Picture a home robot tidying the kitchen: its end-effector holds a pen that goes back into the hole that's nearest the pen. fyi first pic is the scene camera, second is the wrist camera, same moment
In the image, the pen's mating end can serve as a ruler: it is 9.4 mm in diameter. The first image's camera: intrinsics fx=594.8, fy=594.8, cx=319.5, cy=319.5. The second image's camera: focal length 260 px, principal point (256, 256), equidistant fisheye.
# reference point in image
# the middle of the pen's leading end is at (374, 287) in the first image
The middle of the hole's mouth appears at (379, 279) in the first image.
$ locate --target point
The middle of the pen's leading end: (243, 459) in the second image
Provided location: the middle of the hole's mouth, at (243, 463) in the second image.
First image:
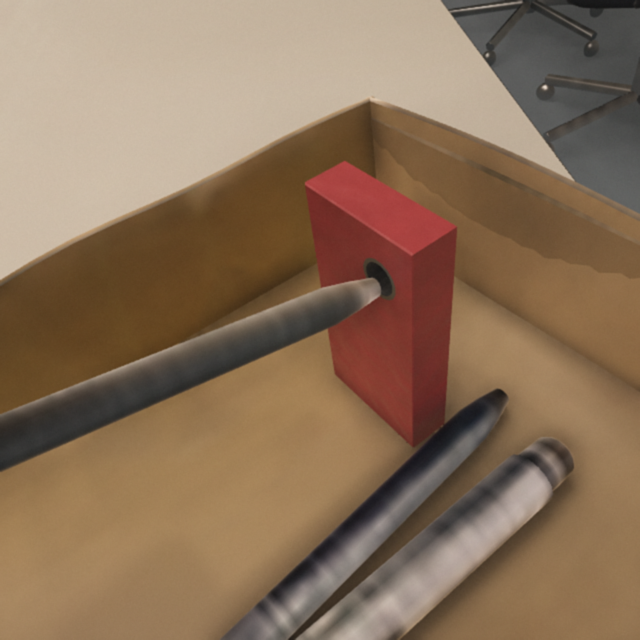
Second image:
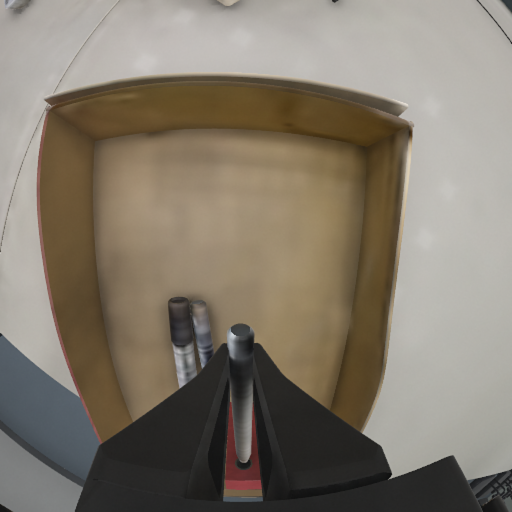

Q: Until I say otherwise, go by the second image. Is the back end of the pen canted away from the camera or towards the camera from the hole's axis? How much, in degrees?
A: Towards, 13°
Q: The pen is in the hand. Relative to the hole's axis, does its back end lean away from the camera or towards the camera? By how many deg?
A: Towards, 13°
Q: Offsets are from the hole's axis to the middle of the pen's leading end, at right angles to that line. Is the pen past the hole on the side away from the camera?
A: Yes
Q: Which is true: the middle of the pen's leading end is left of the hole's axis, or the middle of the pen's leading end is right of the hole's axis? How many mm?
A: Right, 0.3 mm
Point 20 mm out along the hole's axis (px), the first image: (323, 314)
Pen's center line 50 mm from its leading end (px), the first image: (219, 351)
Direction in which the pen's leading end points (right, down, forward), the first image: [0.80, -0.34, 0.50]
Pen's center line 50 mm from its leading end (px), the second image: (243, 434)
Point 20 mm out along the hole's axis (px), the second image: (243, 449)
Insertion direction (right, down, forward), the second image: [-0.01, 0.98, 0.21]
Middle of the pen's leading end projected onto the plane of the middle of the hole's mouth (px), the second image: (243, 460)
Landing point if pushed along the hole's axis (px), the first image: (378, 284)
